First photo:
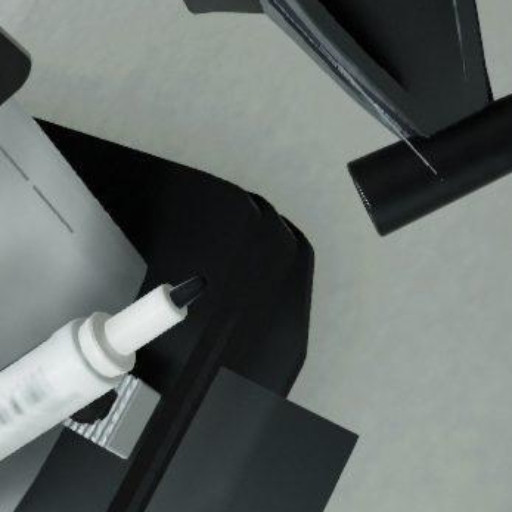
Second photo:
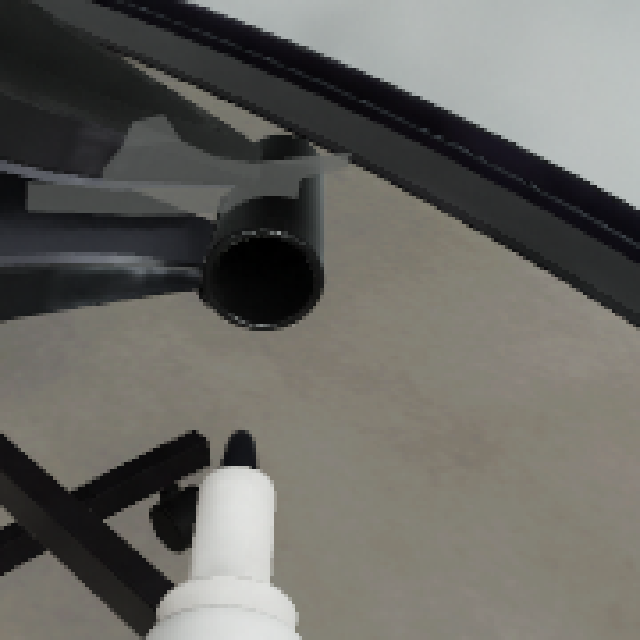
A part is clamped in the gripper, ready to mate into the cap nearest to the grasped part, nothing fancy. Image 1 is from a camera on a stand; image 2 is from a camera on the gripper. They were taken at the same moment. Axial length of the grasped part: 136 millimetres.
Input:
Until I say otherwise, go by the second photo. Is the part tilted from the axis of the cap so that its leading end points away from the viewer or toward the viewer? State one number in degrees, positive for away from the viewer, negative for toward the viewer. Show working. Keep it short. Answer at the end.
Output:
If it were straight, the part would be seen about 34° from end-on
It's seen about 48° from end-on
Its tail end leans 48 - 34 = 14° away from the viewer, so its leading end points toward the viewer
So: -14

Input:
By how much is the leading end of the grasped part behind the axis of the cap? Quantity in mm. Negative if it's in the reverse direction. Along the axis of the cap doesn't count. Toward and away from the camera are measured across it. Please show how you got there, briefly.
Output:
The second photo: leading end at [242, 432], cap at [262, 281]
The first photo: leading end at [207, 279], cap at [363, 200]
Let g be the gap along the axis, d the offset away from the second photo's camera, and s the offset to the right in the second photo
s ≈ 0.2 mm
In the second photo it looks 15.7 mm out along the axis: 0.46 g + 0.89 d = 15.7
In the first photo it looks 31.1 mm out along the axis: 1.0 g + 0.02 d - 0.01 s = 31.1
Solving: g = 31.1 mm, d = 1.6 mm
So: 1.6
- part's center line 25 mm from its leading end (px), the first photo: [104, 346]
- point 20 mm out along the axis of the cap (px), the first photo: [259, 249]
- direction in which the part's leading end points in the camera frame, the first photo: [0.78, -0.53, -0.34]
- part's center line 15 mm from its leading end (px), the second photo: [232, 548]
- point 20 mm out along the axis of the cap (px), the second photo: [249, 364]
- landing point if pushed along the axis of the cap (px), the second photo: [262, 293]
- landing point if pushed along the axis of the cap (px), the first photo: [365, 205]
